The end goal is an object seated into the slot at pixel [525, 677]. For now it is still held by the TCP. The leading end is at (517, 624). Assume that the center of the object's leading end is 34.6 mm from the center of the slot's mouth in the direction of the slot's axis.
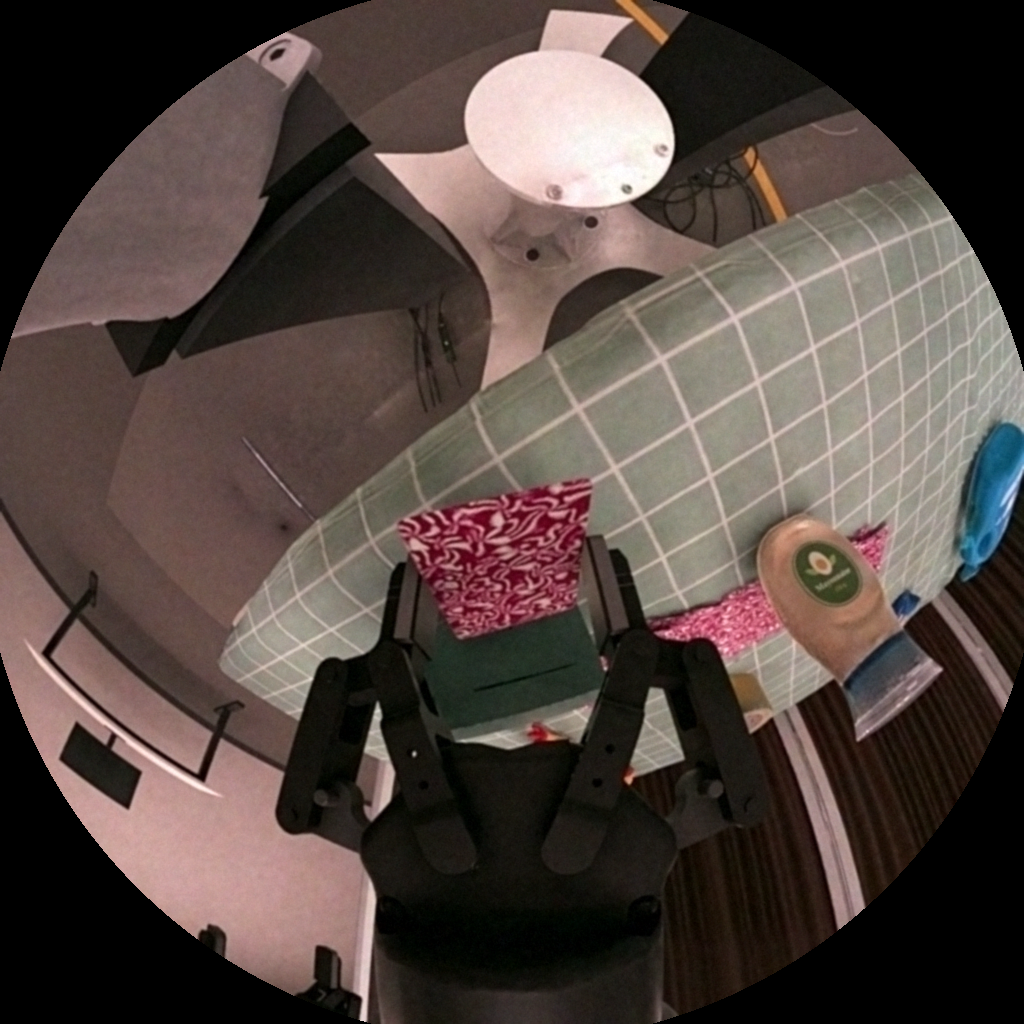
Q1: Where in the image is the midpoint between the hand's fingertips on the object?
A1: (508, 559)

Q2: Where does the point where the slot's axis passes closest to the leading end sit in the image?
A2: (523, 656)

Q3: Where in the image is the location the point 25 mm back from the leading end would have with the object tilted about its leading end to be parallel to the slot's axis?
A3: (513, 599)

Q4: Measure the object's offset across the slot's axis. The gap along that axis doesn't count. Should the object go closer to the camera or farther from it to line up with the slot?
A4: Closer

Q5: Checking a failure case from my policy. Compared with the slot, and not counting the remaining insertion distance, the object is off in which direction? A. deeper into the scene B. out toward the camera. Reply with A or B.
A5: A

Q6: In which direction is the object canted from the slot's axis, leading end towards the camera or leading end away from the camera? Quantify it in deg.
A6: 1° away
